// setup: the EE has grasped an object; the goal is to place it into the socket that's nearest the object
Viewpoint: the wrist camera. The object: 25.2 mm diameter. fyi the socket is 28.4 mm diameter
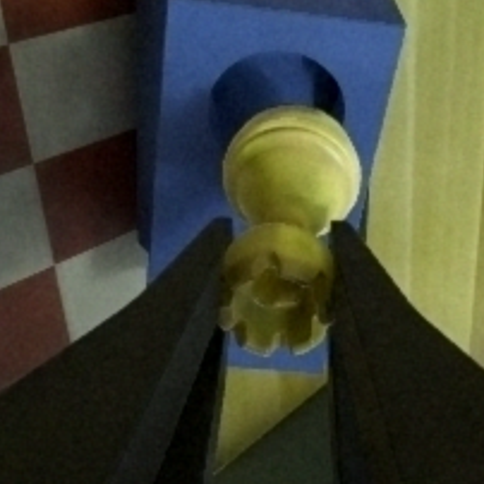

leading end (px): [293, 157]
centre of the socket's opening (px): [276, 113]
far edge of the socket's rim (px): [279, 170]
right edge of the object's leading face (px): [355, 157]
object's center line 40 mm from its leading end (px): [275, 302]
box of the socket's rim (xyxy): [206, 50, 344, 170]
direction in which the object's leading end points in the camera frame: [0.07, -0.38, 0.92]
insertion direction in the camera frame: [-0.03, -0.45, 0.89]
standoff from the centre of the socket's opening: 12.2 mm
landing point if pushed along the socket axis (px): [291, 124]
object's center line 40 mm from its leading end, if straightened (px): [305, 319]
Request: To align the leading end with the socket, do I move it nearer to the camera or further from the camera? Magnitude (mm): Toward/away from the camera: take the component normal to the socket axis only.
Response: nearer, 3.0 mm
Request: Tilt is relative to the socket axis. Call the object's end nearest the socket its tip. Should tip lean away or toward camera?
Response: toward
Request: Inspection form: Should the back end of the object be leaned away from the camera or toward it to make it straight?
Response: The back end should be leaned 4° away from the camera.
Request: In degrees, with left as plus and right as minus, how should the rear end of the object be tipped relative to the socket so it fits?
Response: -6°
